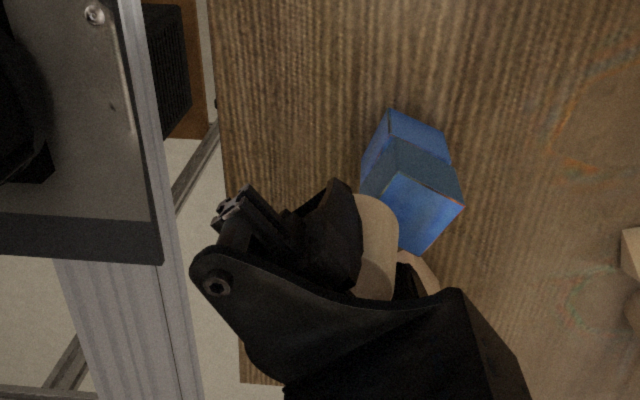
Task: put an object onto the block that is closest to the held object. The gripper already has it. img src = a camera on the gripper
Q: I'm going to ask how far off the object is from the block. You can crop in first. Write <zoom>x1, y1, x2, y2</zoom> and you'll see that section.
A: <zoom>150, 0, 530, 380</zoom>
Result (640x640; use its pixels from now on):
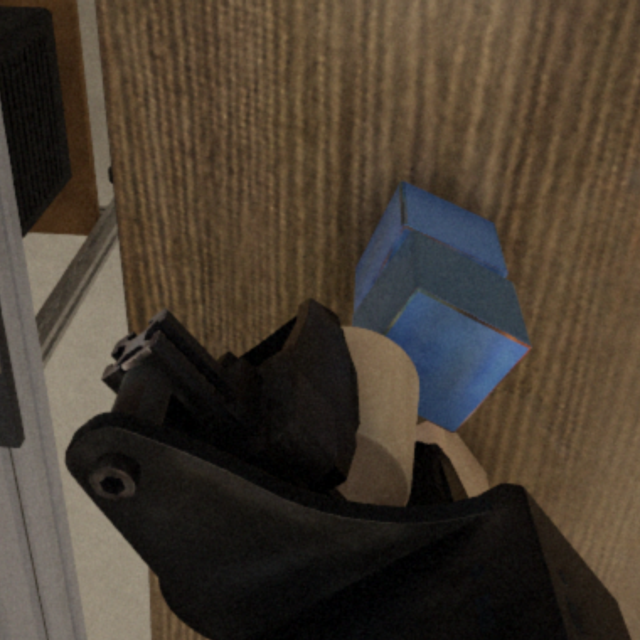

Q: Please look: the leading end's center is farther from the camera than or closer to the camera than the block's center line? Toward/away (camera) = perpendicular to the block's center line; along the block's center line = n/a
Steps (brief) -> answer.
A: Leading end at (349, 382), block at (438, 365)
Gap along the axis ≈ 12.8 mm
Pushed straight on, it lands at (350, 349)
Its miss has a component of 18.5 px closer to the camera
Scale that way ≈ 3.75 px/mm
Offset = 18.5 / 3.75 = 4.9 mm
So: closer

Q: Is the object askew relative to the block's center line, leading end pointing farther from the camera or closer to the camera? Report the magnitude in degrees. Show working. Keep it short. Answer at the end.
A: Leading end at (349, 382)
10 mm back along its center line: (343, 413)
If it were straight, that would be at (347, 410)
The difference has a component of 2.4 px farther from the camera
At about 4.0 px/mm, that's 2.4 / 4.0 = 0.6 mm
Its back end leans asin(0.6 / 10) = 3° that way, so its leading end points closer to the camera
So: 3° closer

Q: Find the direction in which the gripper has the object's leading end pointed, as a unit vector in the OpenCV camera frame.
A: [0.17, -0.58, 0.79]

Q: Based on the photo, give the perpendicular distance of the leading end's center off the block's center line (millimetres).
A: 19.9
